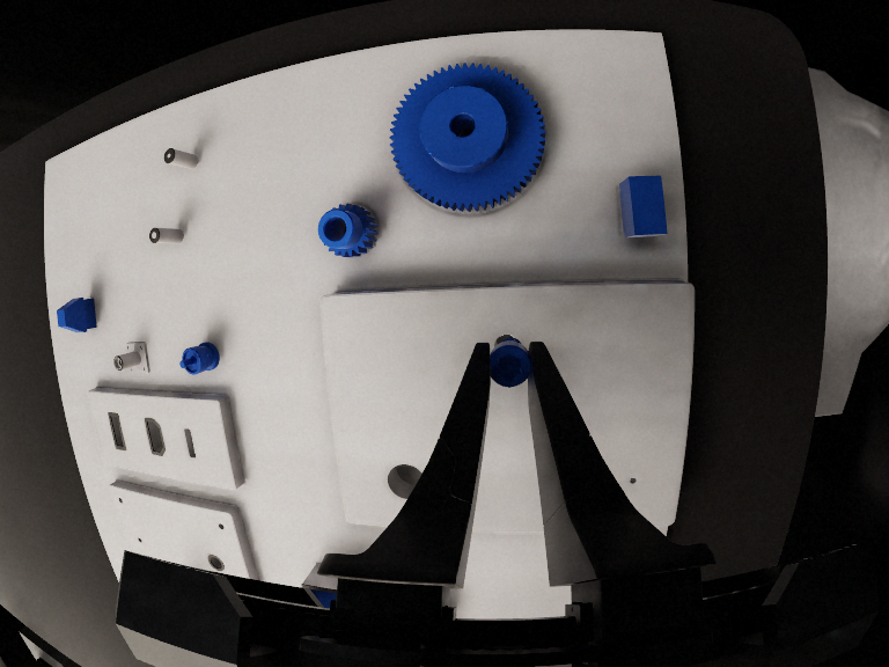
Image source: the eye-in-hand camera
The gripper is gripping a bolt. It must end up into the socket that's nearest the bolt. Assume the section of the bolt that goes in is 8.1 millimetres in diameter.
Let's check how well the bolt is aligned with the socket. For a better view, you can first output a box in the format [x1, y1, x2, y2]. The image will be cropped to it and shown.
[450, 270, 570, 390]
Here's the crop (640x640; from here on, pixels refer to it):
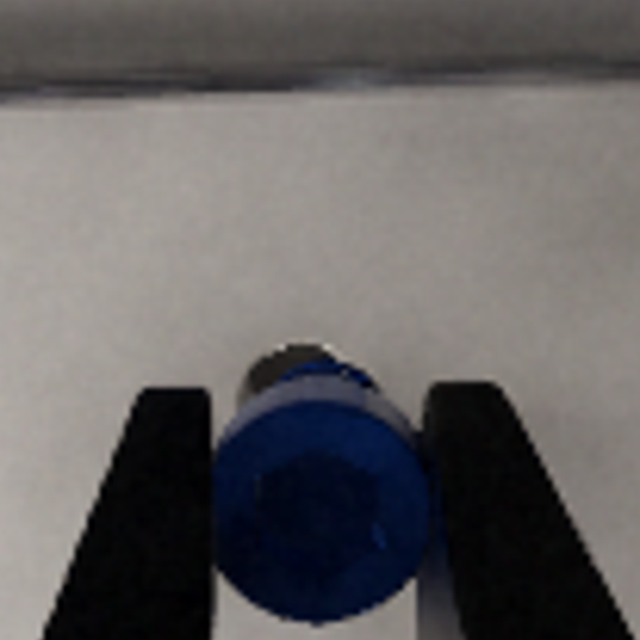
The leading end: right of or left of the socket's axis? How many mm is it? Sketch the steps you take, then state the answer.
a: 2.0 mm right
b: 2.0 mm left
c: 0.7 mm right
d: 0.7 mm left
Leading end at (326, 418), socket at (301, 406)
Gap along the axis ≈ 13.2 mm
Pushed straight in, it lands at (330, 384)
Its miss has a component of 27.7 px right
Scale that way ≈ 14.06 px/mm
Offset = 27.7 / 14.06 = 2.0 mm
Answer: a
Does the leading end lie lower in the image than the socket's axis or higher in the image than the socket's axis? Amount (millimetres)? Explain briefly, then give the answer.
Leading end at (326, 418), socket at (301, 406)
Gap along the axis ≈ 13.2 mm
Pushed straight in, it lands at (330, 384)
Its miss has a component of 22.4 px up in the image
Scale that way ≈ 13.76 px/mm
Offset = 22.4 / 13.76 = 1.6 mm
Answer: 1.6 mm higher
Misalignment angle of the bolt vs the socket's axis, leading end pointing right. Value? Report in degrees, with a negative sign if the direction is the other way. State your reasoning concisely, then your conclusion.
Leading end at (326, 418)
20 mm back along its center line: (320, 483)
If it were straight, that would be at (319, 481)
The difference has a component of 1.1 px right
At about 17.34 px/mm, that's 1.1 / 17.34 = 0.1 mm
Its back end leans asin(0.1 / 20) = 0° that way
Answer: 0
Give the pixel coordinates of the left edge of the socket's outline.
(238, 404)
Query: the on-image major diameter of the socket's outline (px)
126
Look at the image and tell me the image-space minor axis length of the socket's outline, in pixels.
123
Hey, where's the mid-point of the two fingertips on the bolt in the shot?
(293, 427)
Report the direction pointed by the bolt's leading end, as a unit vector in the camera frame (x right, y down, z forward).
[0.16, -0.16, 0.97]
